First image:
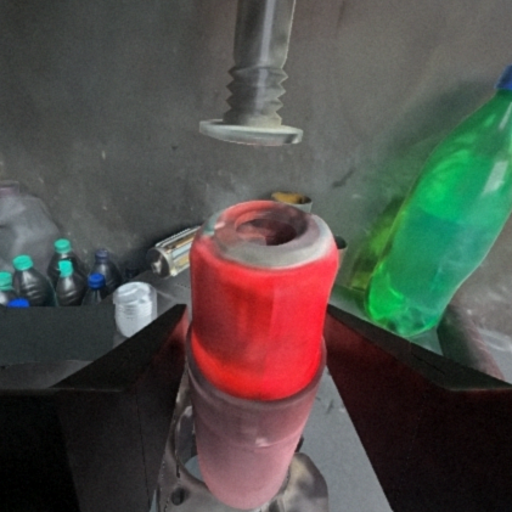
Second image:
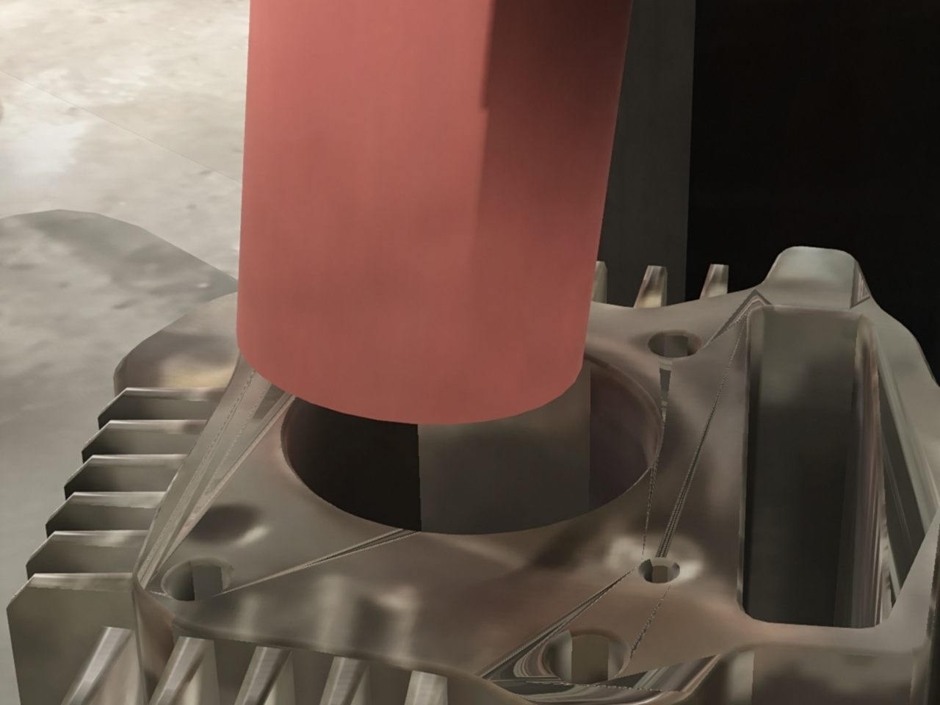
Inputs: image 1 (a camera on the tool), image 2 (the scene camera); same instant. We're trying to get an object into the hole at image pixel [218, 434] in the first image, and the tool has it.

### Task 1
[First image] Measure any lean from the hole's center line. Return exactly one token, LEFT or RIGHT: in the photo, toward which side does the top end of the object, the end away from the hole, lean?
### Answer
LEFT

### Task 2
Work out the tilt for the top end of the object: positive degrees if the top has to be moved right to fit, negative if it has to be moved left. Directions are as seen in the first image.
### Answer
+4°

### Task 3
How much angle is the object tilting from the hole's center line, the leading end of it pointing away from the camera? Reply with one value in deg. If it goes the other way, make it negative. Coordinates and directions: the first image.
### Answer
6

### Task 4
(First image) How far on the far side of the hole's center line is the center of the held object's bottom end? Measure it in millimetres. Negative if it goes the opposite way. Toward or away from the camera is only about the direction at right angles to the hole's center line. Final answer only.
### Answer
-8.0

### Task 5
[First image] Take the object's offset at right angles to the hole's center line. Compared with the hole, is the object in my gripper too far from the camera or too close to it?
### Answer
It's too close to the camera.
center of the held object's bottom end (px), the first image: [242, 453]
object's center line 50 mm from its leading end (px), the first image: [247, 406]
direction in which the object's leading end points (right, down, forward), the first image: [0.00, 0.81, 0.59]
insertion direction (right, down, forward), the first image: [-0.08, 0.85, 0.51]
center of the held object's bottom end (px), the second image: [410, 341]
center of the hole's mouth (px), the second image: [471, 427]
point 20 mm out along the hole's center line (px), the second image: [469, 289]
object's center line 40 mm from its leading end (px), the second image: [436, 55]
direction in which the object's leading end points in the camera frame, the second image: [-0.09, 0.89, 0.44]
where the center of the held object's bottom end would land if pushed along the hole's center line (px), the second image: [411, 371]
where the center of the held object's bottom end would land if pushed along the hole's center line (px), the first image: [241, 457]
